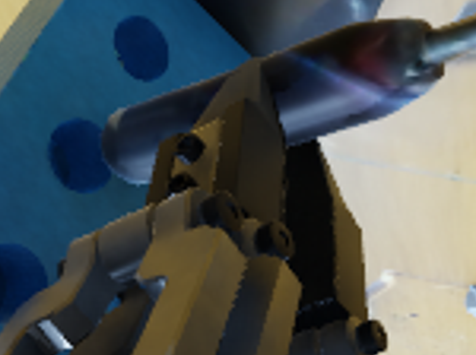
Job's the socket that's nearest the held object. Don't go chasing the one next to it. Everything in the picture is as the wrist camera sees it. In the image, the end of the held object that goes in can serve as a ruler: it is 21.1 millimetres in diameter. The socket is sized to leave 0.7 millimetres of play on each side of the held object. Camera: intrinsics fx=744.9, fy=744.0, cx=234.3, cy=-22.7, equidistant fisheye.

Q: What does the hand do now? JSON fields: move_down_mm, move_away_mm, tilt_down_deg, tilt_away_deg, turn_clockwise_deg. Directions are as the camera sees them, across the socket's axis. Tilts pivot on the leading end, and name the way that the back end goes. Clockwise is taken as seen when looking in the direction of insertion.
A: {"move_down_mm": -1.7, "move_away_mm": 0.2, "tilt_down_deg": 0, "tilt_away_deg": -6, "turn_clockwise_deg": 0}
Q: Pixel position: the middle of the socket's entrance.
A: (82, 155)
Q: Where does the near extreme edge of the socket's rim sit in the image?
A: (50, 164)
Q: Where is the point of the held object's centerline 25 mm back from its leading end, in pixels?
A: (189, 129)
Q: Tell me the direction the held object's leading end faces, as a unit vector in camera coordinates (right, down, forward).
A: [-0.76, 0.35, 0.55]
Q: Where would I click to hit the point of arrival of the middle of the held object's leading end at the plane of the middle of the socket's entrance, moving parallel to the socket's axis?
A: (83, 161)
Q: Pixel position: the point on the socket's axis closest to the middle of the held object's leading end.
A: (121, 143)
